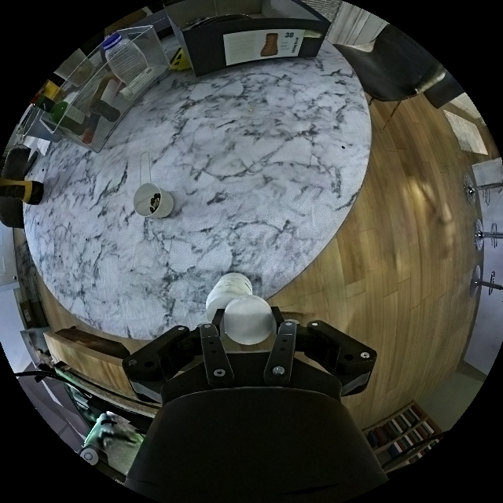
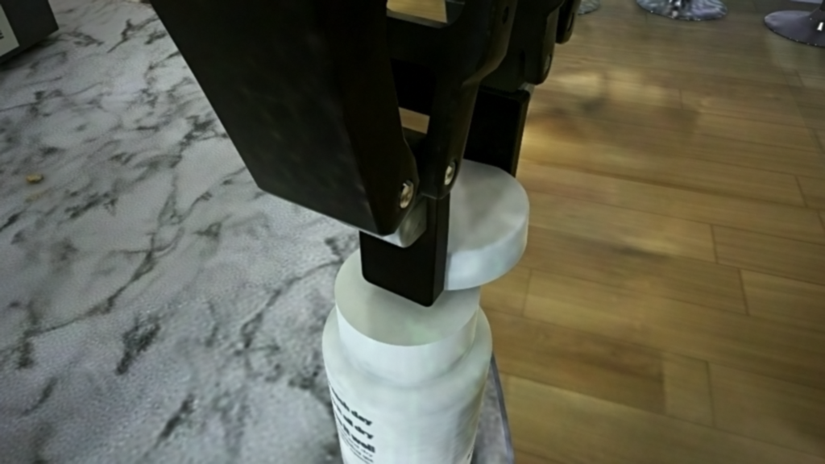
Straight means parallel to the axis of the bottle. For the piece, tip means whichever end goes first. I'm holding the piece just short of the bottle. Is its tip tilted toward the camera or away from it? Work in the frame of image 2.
Toward the camera.
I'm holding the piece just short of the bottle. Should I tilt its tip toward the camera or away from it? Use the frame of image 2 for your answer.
Away from the camera.
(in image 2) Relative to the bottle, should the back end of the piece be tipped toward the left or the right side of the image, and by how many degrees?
Toward the right side, 4 degrees
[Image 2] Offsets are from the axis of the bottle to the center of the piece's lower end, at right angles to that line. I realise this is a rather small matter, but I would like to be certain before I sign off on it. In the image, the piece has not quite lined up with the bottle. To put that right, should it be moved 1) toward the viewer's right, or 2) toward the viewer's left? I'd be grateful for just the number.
2
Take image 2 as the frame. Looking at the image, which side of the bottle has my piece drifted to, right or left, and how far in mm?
Right, 10.7 mm
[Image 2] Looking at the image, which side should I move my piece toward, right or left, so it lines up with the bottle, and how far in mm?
Left, 10.7 mm
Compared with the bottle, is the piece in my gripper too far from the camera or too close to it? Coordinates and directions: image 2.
It's too far from the camera.
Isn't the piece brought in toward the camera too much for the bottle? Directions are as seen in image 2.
No
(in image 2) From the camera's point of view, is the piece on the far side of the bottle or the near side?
The far side
